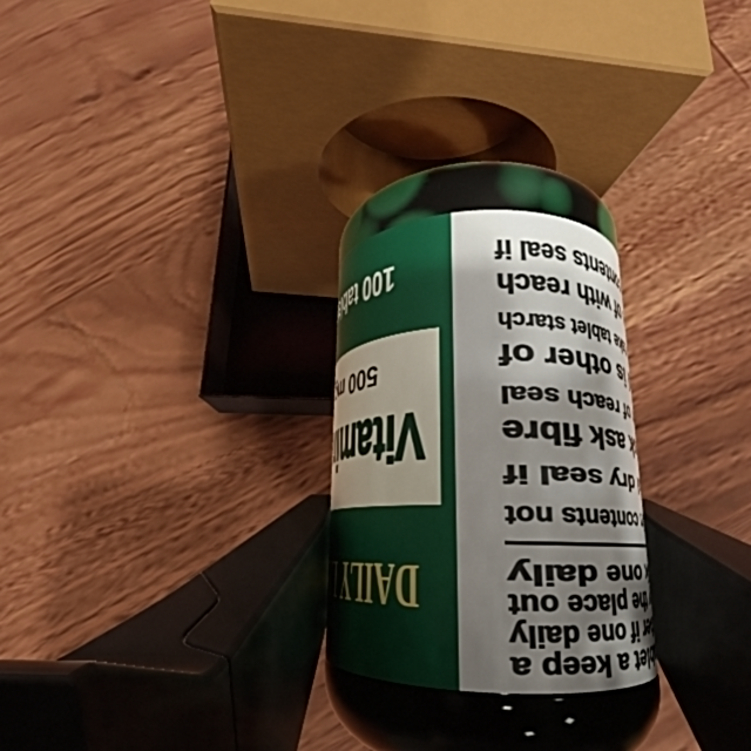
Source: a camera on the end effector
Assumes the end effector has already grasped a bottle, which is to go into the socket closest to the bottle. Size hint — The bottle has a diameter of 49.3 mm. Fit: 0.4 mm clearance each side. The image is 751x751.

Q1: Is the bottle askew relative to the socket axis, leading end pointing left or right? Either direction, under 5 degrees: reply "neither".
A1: neither
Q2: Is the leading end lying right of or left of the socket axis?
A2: right
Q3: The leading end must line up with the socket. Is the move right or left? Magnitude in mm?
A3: 7.3 mm left
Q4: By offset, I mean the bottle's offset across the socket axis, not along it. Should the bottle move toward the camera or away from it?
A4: away
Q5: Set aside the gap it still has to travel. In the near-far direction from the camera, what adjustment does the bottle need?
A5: Move it farther from the camera.
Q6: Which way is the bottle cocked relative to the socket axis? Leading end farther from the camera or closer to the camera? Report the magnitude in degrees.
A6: 1 degree closer
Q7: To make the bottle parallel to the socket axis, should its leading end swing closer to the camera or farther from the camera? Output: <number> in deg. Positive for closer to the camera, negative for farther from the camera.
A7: -1
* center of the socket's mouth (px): [435, 179]
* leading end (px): [472, 227]
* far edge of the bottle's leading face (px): [469, 278]
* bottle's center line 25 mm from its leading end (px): [476, 355]
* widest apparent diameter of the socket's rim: 238 px
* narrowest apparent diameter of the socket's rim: 141 px
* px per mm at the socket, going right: 4.7
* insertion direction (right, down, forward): [0.03, -0.96, 0.28]
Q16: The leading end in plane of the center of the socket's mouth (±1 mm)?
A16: no
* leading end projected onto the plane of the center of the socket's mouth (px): [470, 143]
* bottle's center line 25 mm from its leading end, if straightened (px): [474, 354]
